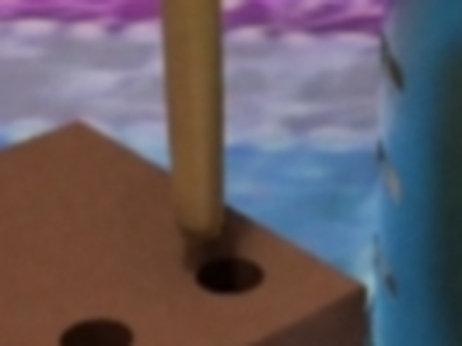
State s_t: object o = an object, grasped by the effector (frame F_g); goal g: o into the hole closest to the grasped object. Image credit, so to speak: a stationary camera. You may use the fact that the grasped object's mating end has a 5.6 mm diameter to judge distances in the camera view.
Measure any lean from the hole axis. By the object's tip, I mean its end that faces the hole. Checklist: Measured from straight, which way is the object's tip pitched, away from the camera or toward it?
The tip is pitched 13° toward the camera.
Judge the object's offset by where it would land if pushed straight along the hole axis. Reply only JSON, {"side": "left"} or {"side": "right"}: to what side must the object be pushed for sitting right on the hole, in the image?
{"side": "right"}
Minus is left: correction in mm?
3 mm
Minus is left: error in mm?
-3 mm
